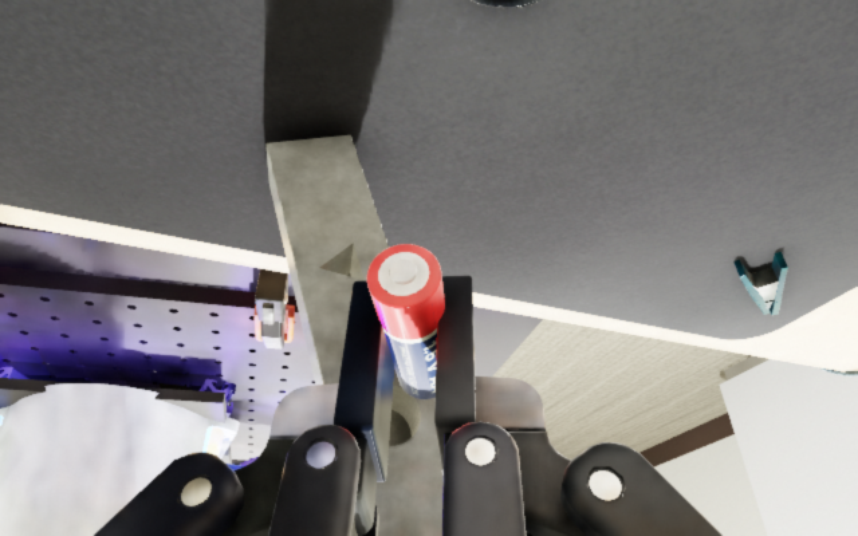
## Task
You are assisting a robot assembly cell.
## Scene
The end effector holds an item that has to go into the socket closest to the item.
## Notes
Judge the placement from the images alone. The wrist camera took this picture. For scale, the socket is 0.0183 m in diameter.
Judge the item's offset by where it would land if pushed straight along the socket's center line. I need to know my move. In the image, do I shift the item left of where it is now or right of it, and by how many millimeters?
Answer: Left of it, 5.4 mm

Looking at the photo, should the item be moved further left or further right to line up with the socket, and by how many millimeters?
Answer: Further left, 5.4 mm

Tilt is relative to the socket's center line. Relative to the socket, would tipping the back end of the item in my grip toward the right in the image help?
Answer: Yes

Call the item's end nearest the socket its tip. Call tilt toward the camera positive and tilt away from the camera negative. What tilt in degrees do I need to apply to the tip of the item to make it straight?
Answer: +6°

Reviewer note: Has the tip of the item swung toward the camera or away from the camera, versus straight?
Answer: The tip has swung 6° away from the camera.

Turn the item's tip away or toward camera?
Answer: toward

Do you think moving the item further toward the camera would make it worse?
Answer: No
